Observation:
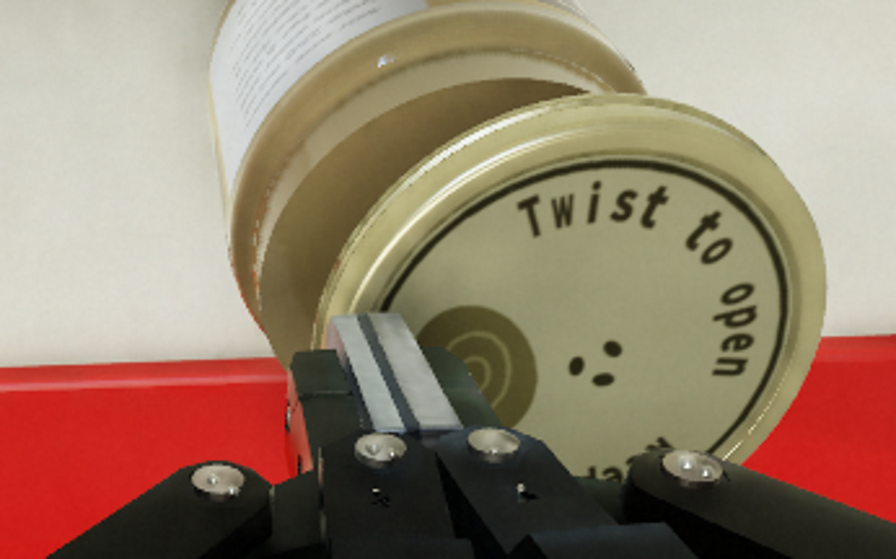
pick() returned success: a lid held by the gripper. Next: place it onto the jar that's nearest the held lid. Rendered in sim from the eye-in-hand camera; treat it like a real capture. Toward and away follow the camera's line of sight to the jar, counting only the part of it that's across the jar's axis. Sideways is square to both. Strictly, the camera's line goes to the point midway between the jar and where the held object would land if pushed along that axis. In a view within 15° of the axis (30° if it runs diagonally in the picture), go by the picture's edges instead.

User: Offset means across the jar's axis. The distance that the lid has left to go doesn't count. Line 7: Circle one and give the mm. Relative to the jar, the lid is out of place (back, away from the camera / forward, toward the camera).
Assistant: Back, away from the camera, 6.2 mm
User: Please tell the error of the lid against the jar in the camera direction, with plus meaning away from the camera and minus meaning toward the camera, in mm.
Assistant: +6.2 mm
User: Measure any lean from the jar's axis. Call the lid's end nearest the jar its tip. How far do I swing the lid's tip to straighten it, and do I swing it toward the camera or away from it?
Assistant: 8°, toward the camera
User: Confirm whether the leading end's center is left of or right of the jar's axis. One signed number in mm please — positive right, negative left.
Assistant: 7.8
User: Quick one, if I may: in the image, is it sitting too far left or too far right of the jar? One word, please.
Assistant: right
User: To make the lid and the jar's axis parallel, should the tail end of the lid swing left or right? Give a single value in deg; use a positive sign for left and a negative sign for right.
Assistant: 5
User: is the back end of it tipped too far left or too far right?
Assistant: right
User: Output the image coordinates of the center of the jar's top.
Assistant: (464, 276)
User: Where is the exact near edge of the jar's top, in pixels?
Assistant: (383, 111)
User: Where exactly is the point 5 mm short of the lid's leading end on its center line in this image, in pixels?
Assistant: (562, 350)
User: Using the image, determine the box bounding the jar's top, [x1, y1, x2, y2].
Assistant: [259, 79, 680, 430]
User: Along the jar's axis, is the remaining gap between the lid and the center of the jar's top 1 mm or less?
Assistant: No
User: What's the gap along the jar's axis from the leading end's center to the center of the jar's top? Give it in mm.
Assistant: 15.4 mm
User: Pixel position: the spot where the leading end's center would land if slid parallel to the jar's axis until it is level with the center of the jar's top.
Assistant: (523, 281)
